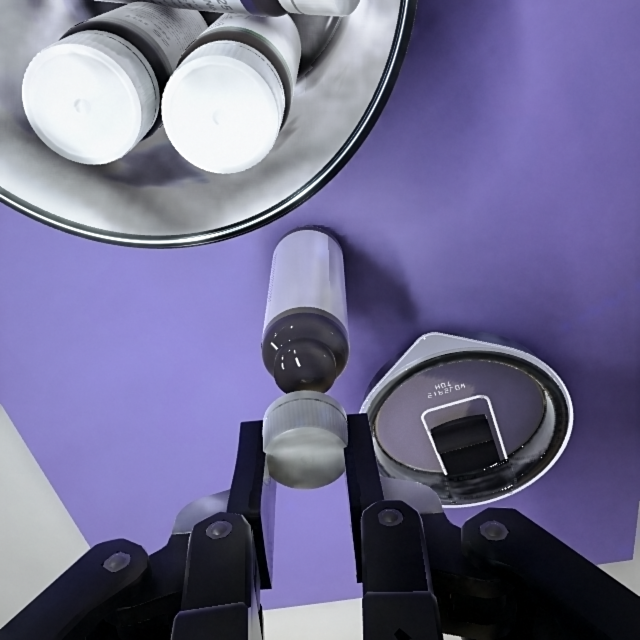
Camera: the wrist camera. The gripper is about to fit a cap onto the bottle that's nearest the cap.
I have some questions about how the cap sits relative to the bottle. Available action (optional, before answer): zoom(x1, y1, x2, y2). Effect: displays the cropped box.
zoom(200, 310, 390, 500)
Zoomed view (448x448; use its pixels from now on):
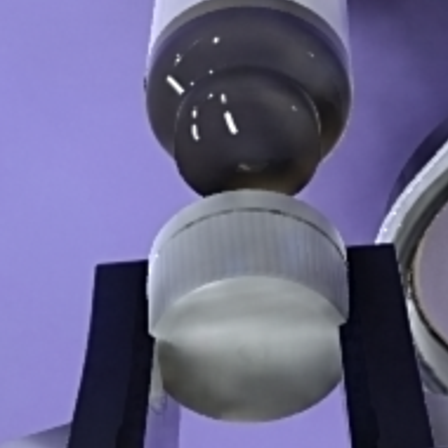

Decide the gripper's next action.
Shift the cap 10 mm to the near side. Then slide it straight on.
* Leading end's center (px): (247, 264)
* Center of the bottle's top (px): (247, 153)
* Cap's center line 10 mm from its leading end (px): (250, 330)
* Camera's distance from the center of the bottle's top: 16.3 cm
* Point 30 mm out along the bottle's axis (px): (242, 351)
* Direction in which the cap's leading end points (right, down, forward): [-0.04, -0.54, 0.84]
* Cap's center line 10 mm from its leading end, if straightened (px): (246, 330)
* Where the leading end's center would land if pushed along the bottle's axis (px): (248, 223)
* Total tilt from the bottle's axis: 2°
